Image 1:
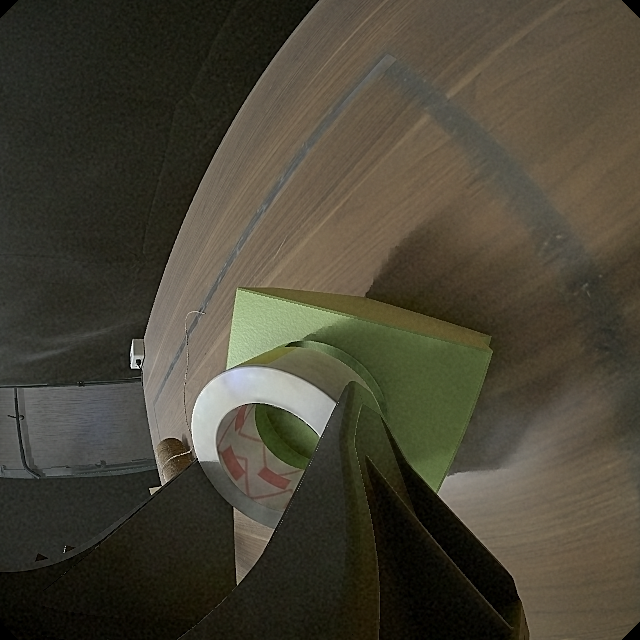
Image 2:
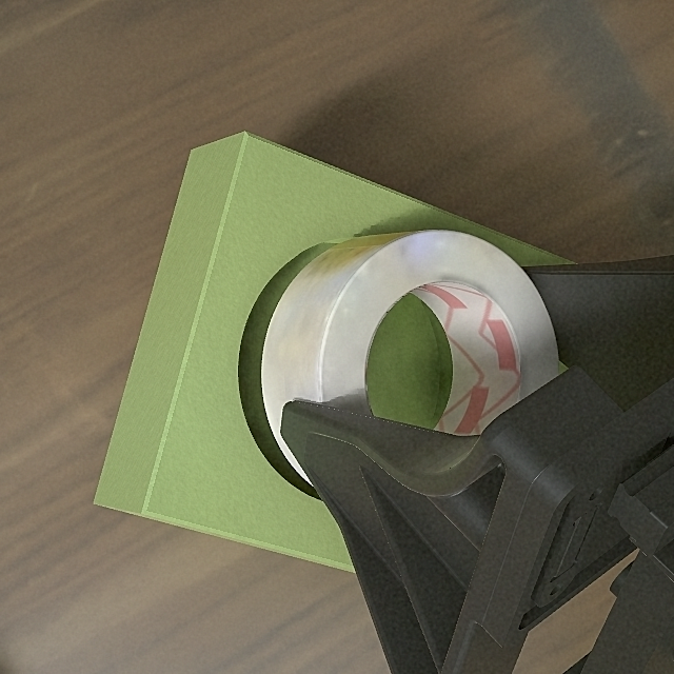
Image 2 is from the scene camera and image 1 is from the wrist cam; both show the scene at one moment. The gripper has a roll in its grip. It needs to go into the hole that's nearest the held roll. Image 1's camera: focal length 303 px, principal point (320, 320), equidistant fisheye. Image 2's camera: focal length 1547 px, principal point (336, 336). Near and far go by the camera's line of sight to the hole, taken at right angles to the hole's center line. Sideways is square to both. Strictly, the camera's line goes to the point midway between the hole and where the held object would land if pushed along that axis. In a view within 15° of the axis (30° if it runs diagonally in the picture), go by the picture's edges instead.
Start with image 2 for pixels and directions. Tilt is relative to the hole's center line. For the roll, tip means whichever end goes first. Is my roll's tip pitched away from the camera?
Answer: No.

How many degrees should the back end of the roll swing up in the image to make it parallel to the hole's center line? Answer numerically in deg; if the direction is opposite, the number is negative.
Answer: 2

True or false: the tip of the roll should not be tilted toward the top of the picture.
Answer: True
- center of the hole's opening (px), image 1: (310, 417)
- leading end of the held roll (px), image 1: (301, 426)
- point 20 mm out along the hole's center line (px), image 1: (289, 437)
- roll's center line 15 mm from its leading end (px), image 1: (286, 444)
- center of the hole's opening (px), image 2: (360, 371)
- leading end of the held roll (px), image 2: (381, 371)
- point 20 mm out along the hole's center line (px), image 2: (400, 371)
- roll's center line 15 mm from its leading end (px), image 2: (414, 373)
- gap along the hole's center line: 10.0 mm
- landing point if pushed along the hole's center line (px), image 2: (361, 371)
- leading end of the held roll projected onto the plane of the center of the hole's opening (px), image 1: (310, 417)
